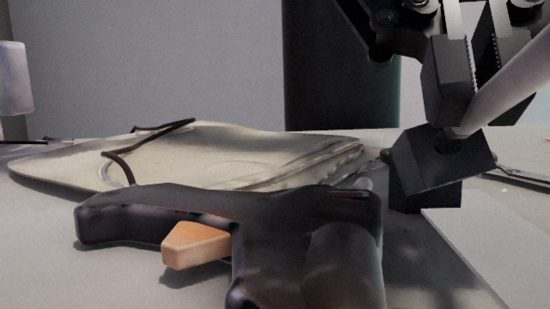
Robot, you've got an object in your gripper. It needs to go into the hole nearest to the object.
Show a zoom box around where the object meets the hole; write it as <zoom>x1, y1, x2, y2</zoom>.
<zoom>400, 100, 500, 200</zoom>
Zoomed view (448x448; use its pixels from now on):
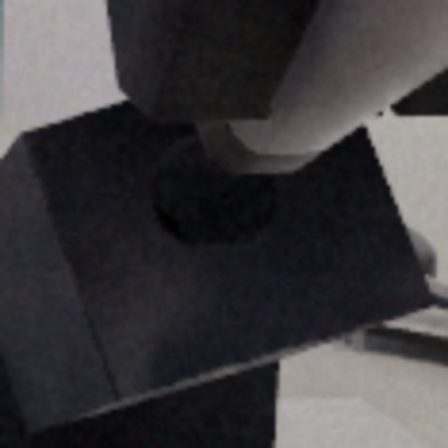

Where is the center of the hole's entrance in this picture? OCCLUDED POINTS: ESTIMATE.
(213, 191)

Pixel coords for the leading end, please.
(251, 127)

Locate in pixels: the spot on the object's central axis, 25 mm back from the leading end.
(374, 30)

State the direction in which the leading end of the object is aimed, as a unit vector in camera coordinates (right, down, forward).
[0.14, 0.15, 0.98]

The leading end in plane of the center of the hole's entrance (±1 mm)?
No

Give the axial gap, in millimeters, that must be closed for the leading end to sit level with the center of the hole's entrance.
7.6 mm

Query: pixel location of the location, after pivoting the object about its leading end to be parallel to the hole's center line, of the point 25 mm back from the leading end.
(377, 28)

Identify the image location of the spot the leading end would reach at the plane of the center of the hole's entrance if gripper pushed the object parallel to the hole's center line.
(222, 150)

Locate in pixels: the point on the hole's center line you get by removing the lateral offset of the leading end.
(242, 170)

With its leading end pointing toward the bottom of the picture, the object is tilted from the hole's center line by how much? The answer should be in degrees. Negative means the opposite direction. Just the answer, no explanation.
0

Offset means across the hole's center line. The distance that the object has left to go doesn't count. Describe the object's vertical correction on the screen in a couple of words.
Move it down

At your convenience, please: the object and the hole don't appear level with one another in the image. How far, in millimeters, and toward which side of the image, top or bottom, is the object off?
Toward the top, 2.9 mm

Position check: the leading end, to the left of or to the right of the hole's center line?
Right

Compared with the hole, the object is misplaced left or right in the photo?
Right
